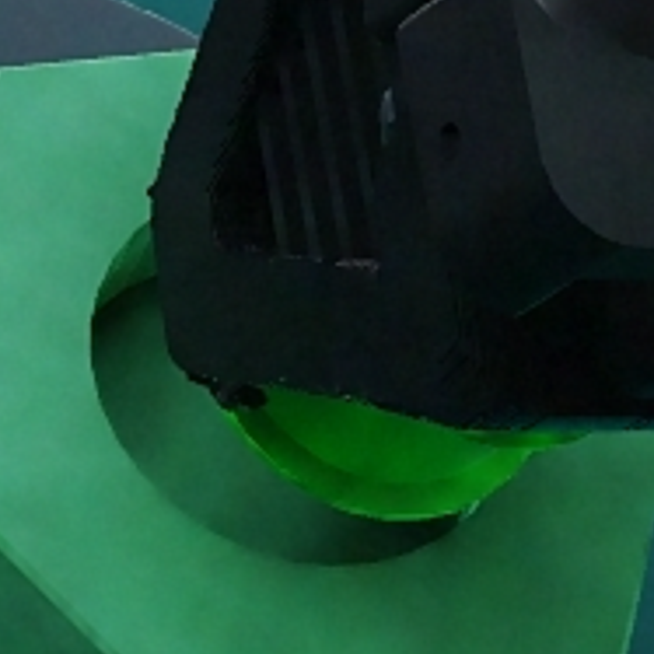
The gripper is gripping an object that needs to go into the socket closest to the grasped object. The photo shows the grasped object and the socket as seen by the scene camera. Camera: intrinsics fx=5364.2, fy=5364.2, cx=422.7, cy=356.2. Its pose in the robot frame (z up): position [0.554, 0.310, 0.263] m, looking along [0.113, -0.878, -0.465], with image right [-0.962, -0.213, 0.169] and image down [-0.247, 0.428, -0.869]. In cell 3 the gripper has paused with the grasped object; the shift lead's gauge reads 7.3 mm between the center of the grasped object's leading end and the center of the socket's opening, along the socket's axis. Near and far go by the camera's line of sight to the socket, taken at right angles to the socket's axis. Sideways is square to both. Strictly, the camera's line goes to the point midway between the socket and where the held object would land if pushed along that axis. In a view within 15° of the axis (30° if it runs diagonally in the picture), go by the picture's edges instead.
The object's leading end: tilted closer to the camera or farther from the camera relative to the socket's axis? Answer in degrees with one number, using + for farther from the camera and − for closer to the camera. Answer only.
+2
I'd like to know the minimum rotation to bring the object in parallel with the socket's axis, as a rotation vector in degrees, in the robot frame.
[4, 14, -6]
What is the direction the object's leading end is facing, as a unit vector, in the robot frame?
[0.50, -0.45, -0.74]
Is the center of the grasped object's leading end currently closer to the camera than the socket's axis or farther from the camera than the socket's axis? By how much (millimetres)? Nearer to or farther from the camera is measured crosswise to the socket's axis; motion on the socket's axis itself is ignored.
1.8 mm farther
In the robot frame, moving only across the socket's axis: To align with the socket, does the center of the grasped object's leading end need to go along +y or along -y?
+y
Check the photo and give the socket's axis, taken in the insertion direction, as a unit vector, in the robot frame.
[0.26, -0.44, -0.86]
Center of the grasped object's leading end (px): (359,322)
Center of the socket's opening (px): (303,370)
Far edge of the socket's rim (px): (392,216)
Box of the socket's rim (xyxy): [89, 182, 513, 565]
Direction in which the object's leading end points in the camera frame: [-0.51, 0.33, 0.80]
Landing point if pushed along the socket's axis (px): (333,366)
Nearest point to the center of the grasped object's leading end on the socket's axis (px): (329,325)
